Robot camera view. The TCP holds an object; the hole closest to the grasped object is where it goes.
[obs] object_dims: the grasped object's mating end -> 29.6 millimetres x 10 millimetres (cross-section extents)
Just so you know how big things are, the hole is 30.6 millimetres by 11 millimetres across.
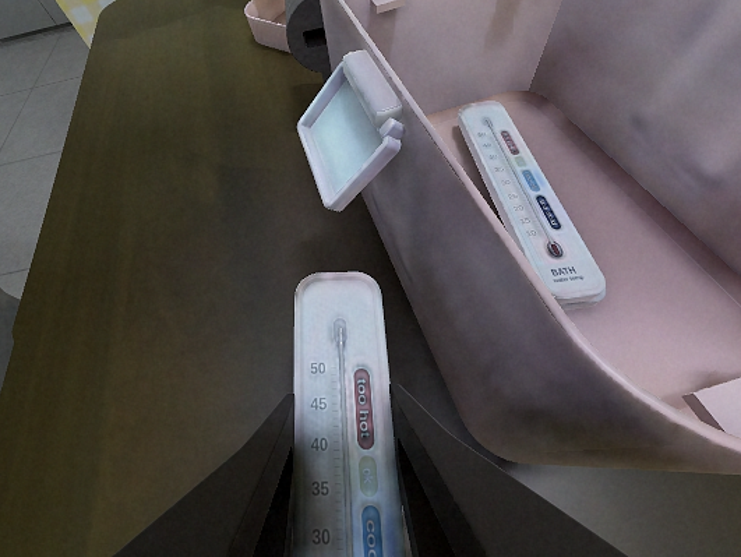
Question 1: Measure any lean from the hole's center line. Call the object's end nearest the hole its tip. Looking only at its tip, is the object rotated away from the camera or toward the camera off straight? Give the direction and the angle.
Toward the camera, 10°
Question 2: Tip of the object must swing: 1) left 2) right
1
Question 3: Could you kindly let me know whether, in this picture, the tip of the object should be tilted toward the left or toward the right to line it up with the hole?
The tip should be tilted toward the left.
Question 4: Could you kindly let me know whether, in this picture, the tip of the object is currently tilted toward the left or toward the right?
The tip is tilted toward the right.
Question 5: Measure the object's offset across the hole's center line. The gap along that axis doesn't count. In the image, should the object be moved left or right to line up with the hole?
Right
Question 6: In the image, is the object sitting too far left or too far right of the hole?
Left
